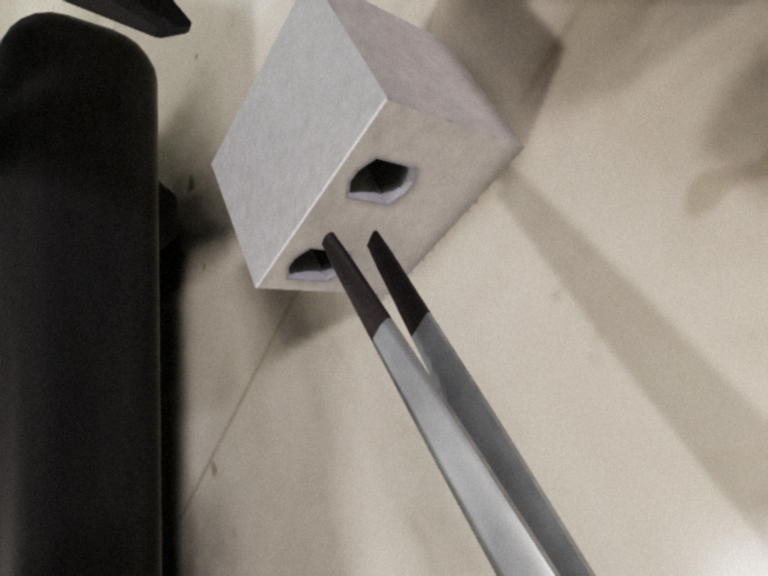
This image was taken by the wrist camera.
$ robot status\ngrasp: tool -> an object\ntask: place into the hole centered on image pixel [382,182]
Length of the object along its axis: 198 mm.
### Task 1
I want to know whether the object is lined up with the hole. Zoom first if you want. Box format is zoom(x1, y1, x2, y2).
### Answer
zoom(140, 70, 490, 420)
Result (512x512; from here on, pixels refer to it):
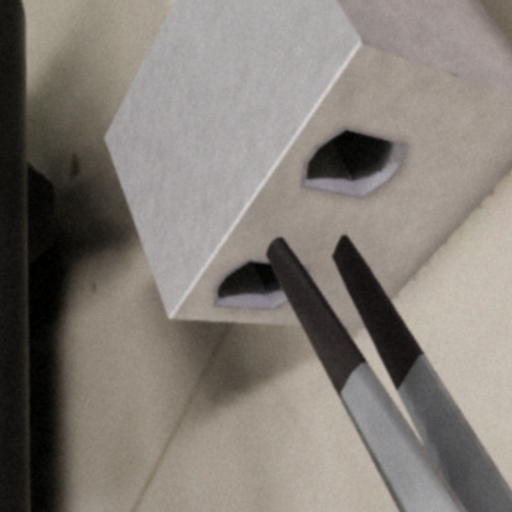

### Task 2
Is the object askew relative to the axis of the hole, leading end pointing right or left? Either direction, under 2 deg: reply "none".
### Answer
Left

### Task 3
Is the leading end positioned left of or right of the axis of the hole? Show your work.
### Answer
Leading end at (308, 246), hole at (354, 164)
Gap along the axis ≈ 12.6 mm
Pushed straight in, it lands at (283, 196)
Its miss has a component of 77.4 px left
Scale that way ≈ 5.41 px/mm
Offset = 77.4 / 5.41 = 14.3 mm
Answer: Left

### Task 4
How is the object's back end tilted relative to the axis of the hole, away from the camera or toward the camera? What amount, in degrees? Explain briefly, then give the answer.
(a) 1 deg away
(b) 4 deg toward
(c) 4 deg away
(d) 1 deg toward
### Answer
Leading end at (308, 246)
30 mm back along its center line: (382, 377)
If it were straight, that would be at (375, 386)
The difference has a component of 4.8 px toward the camera
At about 2.59 px/mm, that's 4.8 / 2.59 = 1.9 mm
Its back end leans asin(1.9 / 30) = 4° that way, so its leading end points away from the camera
Answer: b
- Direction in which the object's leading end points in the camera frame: [-0.43, -0.73, 0.53]
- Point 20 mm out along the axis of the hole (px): (399, 245)
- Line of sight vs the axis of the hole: 52 deg
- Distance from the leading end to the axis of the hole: 14.4 mm
